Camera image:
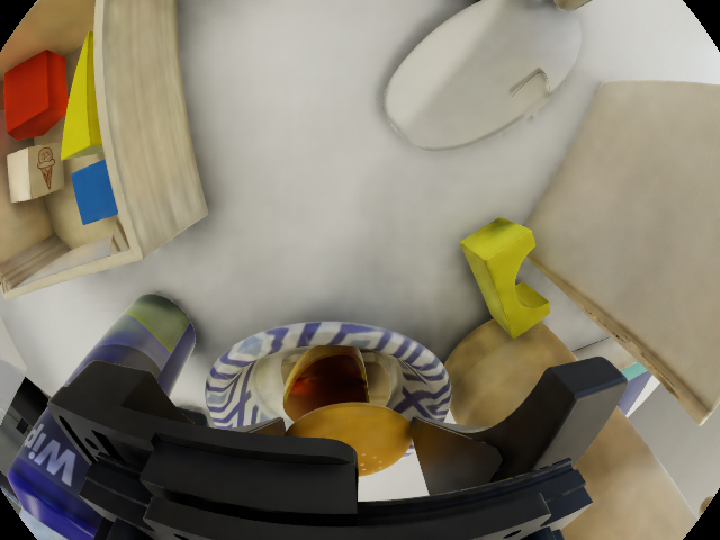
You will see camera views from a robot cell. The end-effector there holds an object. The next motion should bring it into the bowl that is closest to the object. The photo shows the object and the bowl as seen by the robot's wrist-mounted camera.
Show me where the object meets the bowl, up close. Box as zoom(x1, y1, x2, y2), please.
zoom(190, 150, 580, 540)
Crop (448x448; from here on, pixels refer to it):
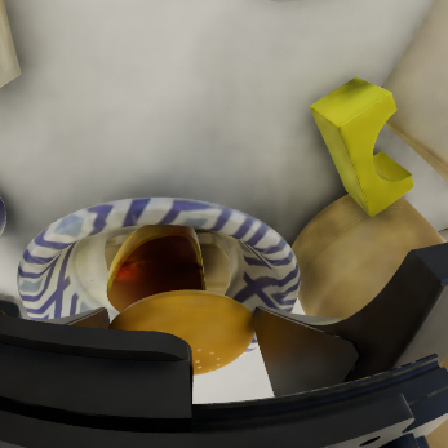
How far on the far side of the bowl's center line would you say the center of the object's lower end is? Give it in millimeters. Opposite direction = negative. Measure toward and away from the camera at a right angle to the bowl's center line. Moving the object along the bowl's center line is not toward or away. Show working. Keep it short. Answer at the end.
Leading end at (180,328), bowl at (159,318)
Gap along the axis ≈ 7.8 mm
Pushed straight in, it lands at (178,316)
Its miss has a component of 0.9 px to the near side
Scale that way ≈ 1.04 px/mm
Offset = 0.9 / 1.04 = 0.9 mm
Answer: -0.9
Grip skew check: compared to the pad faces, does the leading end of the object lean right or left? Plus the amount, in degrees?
Unclear from this view: probably between 9 degrees left and 20 degrees right. A closer look or another angle would help.
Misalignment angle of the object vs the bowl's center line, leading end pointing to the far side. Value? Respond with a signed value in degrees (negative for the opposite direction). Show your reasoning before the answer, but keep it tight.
If it were straight, the object would be seen about 58° from end-on
It's seen about 58° from end-on
Its tail end leans 58 - 58 = 0°
Answer: 0
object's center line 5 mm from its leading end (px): (180,336)
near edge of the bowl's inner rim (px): (151,223)
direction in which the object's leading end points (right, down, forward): [-0.11, -0.43, 0.90]
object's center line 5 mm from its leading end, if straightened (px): (180,336)
